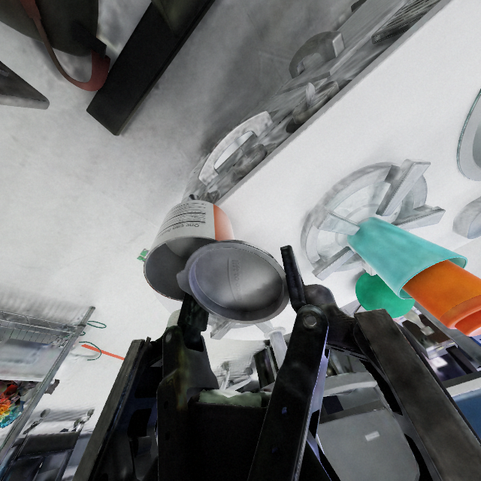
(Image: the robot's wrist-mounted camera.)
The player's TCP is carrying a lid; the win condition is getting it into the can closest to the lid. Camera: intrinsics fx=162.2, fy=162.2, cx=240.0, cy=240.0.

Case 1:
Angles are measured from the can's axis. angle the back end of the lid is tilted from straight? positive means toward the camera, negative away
+6°
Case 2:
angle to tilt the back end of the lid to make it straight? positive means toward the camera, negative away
-6°
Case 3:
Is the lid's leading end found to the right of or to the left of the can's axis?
Right
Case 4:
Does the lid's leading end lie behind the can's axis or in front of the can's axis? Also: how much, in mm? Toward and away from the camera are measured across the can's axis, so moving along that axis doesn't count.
3 mm in front
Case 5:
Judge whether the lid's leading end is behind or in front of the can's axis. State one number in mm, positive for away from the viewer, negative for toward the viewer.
-3
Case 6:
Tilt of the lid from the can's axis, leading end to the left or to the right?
Right
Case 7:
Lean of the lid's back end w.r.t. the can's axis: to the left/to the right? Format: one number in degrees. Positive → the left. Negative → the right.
21
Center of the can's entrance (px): (195, 273)
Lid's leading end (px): (237, 280)
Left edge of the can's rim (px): (146, 277)
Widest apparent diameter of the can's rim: 93 px
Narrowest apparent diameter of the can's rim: 63 px
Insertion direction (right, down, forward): [-0.16, -0.58, 0.80]
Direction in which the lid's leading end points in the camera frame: [0.19, -0.48, 0.86]
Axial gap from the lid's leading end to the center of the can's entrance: 12 mm
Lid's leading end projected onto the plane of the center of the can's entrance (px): (234, 267)
